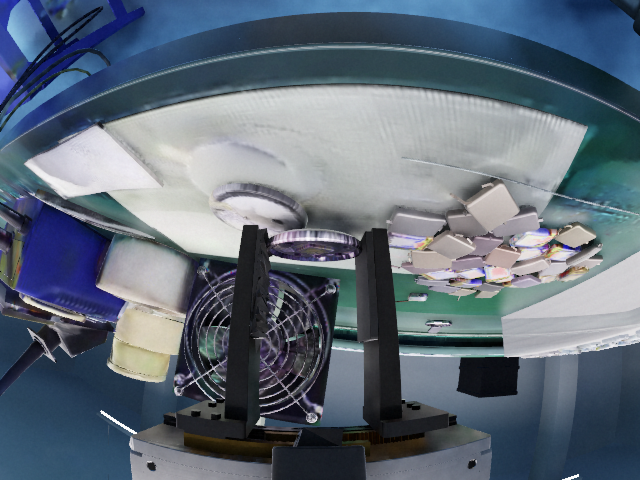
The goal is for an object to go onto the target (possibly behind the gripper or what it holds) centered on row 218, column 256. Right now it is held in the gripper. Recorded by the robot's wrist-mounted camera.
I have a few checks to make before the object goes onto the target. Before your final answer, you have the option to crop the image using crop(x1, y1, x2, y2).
crop(130, 90, 480, 440)
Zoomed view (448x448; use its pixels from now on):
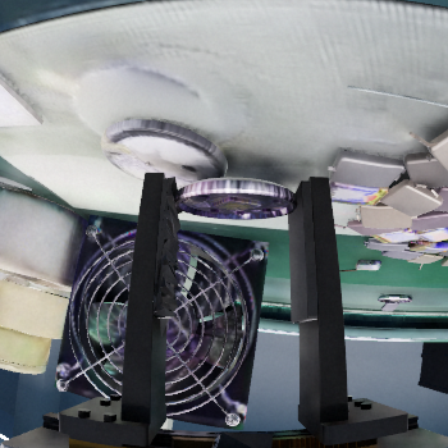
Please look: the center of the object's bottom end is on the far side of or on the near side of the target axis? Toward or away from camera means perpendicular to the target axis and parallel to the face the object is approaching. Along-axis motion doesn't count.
Near side
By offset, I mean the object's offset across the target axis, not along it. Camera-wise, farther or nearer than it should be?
Nearer
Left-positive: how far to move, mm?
29.3 mm
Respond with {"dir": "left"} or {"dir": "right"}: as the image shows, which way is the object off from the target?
{"dir": "right"}
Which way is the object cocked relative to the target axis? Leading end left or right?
Left
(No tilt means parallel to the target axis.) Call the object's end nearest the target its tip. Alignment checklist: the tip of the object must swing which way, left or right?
right
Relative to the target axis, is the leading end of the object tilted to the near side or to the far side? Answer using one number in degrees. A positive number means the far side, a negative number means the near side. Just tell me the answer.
-6
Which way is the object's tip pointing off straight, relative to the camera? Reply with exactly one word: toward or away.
toward
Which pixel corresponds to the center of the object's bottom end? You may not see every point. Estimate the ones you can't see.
[236, 190]
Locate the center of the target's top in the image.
[161, 164]
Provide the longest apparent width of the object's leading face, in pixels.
110
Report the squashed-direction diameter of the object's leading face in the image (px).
30
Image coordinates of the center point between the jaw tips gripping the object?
[235, 193]
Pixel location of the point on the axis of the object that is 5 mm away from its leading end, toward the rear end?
[235, 204]
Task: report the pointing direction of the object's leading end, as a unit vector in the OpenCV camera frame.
[0.02, -0.96, 0.26]
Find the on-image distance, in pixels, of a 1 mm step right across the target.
2.6
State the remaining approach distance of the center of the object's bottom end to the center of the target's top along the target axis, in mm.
7.6 mm
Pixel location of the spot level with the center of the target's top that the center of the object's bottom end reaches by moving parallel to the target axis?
[239, 172]
